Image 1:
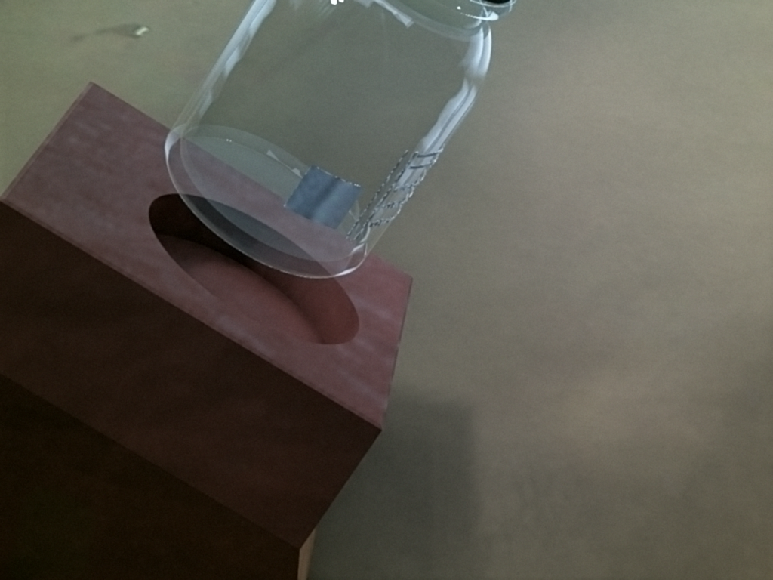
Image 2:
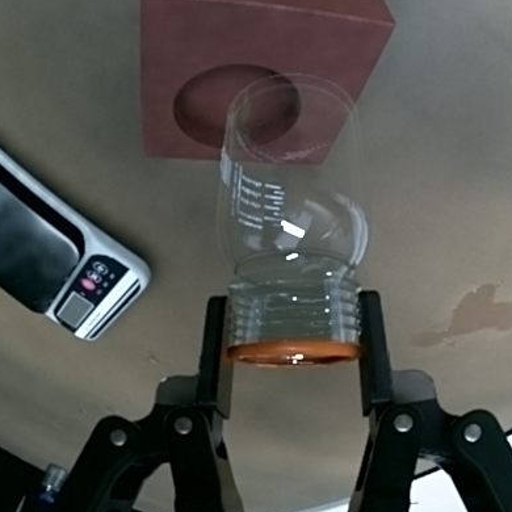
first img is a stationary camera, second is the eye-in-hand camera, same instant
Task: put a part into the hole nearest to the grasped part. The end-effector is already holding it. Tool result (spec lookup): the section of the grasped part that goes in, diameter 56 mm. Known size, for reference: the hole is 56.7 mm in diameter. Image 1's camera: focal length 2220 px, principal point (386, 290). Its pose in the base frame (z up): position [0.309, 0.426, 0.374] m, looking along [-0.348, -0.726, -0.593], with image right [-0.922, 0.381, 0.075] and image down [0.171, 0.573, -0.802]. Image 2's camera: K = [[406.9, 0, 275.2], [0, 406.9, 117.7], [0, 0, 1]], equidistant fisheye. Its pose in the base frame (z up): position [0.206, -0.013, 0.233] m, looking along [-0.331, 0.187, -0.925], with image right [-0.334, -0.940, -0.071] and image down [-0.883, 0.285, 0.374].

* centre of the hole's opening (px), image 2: (237, 111)
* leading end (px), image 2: (292, 116)
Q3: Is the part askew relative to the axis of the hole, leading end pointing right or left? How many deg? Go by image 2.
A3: right, 7 degrees
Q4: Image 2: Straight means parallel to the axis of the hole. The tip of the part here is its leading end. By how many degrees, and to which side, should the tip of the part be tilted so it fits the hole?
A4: 7° to the left
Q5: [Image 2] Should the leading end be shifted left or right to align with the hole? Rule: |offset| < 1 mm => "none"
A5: left
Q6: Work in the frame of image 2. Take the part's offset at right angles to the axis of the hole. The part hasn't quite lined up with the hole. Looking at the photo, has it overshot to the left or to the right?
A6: It has overshot to the right.
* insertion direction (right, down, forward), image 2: [-0.10, -0.76, 0.64]
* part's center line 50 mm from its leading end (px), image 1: (368, 46)
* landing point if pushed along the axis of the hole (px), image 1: (249, 223)
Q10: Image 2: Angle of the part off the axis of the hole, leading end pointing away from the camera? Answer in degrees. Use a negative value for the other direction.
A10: 1
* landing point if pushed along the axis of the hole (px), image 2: (290, 107)
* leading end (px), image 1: (260, 206)
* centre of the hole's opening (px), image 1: (255, 267)
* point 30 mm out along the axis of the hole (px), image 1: (321, 164)
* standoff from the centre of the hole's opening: 5 mm
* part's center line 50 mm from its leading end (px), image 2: (294, 221)
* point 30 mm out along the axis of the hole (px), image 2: (240, 169)
